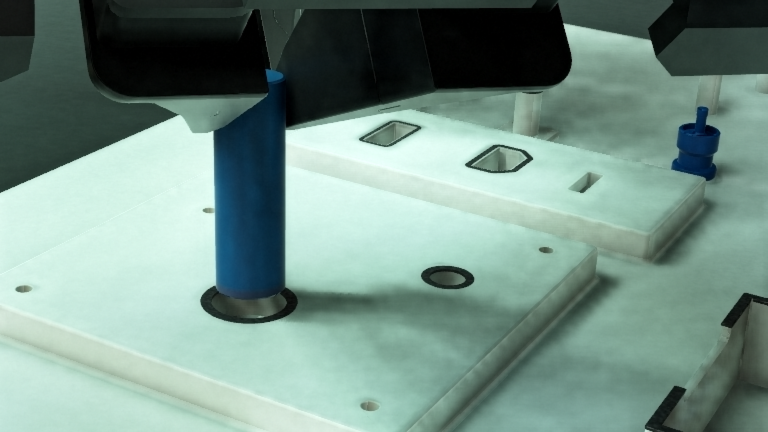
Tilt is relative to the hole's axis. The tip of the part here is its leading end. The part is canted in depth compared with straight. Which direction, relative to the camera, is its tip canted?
Toward the camera
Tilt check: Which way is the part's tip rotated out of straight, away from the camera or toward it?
The tip is rotated 5° toward the camera.
